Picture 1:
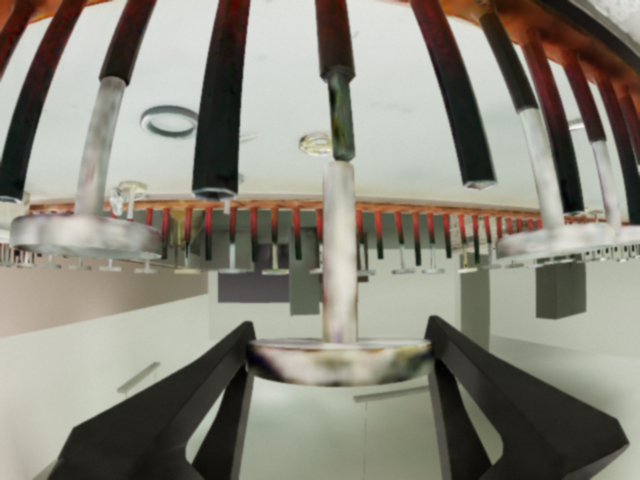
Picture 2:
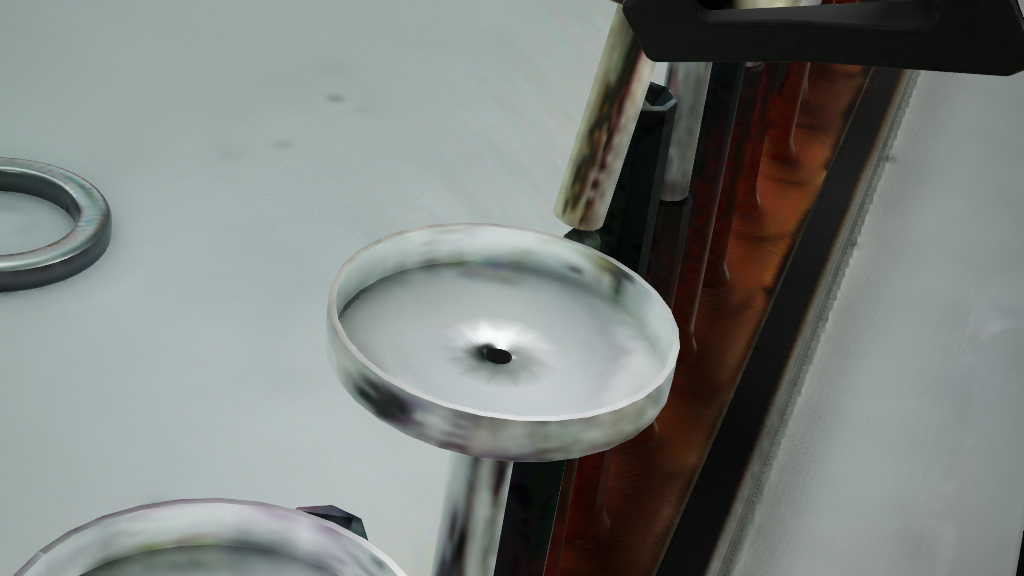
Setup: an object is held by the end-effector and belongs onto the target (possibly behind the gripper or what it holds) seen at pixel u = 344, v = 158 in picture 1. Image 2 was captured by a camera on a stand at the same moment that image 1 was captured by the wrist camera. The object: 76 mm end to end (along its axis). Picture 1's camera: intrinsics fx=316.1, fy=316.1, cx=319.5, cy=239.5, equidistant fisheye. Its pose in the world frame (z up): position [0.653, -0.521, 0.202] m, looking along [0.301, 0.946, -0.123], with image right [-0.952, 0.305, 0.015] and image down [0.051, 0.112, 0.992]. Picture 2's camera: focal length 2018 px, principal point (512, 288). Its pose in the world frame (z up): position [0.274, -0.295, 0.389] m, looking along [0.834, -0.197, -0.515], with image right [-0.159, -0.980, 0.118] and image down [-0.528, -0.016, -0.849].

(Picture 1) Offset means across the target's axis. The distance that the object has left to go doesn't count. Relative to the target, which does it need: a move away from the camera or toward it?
toward
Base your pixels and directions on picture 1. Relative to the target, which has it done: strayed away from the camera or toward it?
away
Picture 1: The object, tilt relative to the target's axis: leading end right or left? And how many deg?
0 degrees
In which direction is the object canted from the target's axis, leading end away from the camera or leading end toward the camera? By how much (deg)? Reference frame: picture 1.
Away, 8 degrees
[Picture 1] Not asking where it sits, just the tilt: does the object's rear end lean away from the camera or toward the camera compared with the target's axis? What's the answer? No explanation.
Toward
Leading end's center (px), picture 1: (338, 168)
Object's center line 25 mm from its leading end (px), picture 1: (339, 228)
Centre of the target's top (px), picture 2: (582, 234)
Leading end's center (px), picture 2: (578, 216)
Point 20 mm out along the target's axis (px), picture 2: (594, 160)
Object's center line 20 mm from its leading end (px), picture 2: (601, 144)
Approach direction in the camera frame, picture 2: [-0.12, 0.85, 0.51]
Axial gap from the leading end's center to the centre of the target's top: 3 mm
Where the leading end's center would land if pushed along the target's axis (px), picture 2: (576, 228)
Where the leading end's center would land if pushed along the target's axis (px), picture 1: (338, 160)
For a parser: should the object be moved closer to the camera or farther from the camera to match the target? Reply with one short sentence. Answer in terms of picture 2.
It should be moved closer to the camera.
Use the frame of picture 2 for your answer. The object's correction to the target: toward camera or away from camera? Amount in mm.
Toward camera, 2 mm.
